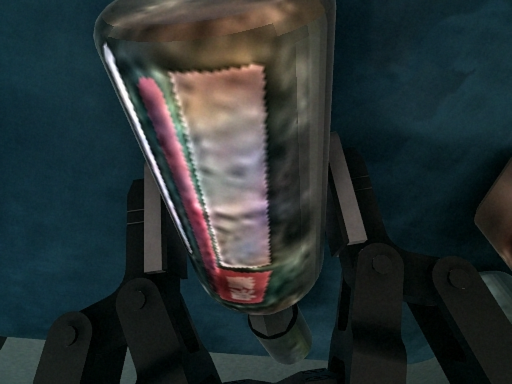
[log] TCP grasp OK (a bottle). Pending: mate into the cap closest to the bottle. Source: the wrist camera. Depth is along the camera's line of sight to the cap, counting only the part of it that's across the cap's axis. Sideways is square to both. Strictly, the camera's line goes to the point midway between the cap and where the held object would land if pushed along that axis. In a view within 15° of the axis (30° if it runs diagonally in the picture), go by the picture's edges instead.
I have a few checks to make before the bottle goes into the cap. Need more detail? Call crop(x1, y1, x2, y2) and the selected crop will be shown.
crop(180, 220, 330, 370)
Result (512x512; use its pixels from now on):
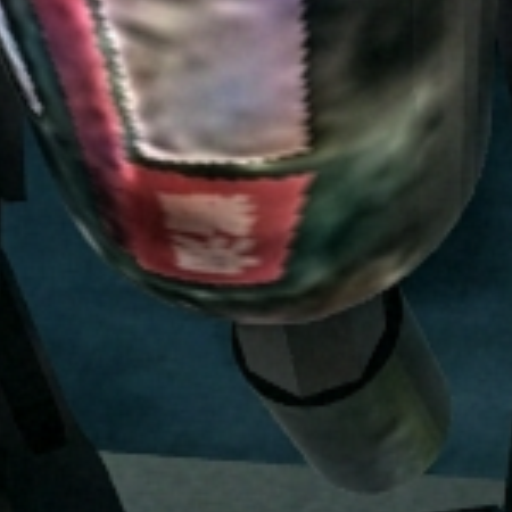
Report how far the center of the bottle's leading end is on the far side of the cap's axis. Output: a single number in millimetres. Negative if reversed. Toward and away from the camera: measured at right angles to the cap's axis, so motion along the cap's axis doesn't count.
-3.4
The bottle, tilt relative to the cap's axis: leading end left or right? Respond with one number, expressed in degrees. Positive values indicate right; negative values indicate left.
-10
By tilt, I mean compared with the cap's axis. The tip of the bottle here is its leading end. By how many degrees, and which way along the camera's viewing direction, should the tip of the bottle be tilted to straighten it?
9° toward the camera
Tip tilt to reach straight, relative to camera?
9° toward the camera.
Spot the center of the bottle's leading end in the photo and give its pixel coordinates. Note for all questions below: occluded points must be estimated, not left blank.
[308, 320]
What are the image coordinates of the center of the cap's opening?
[315, 317]
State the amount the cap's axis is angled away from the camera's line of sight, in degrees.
33 degrees
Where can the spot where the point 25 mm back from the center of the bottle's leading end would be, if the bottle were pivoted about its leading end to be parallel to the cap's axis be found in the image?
[251, 230]
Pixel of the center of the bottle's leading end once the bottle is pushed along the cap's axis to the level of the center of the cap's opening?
[320, 338]
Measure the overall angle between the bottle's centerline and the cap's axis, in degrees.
13 degrees
